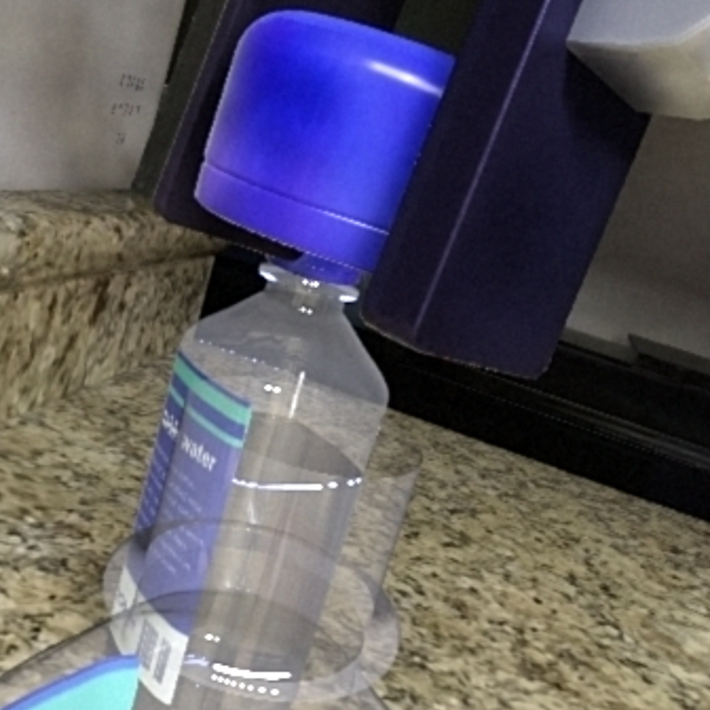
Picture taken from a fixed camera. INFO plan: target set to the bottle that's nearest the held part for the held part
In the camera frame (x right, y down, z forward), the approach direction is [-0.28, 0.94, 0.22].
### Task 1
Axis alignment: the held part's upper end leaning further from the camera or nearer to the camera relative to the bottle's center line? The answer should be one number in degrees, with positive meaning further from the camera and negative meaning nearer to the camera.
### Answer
1
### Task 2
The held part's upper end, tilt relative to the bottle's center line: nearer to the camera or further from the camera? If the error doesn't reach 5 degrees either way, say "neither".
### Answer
neither
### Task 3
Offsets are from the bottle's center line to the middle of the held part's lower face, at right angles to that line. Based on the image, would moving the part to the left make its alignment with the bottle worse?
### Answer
Yes
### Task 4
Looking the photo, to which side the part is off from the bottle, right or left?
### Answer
Left
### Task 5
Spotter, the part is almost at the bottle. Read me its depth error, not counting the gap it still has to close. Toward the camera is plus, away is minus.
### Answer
-1 mm
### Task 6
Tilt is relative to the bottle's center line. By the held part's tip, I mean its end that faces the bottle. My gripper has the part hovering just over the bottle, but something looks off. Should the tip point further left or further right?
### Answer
Further right.
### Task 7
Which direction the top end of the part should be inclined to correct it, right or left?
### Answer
It should be inclined to the left.
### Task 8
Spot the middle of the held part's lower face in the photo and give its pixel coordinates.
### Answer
[342, 244]
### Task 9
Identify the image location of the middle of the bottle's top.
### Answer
[261, 579]
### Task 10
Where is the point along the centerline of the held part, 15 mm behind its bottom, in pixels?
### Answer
[389, 98]
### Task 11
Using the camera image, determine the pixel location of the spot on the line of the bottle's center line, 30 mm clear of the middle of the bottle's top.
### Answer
[336, 320]
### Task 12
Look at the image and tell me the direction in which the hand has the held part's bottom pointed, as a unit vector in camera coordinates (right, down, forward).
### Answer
[-0.31, 0.93, 0.20]
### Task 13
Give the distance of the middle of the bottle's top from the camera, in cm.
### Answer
10.3 cm
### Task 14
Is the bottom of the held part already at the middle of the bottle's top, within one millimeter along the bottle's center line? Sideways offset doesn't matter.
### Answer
No
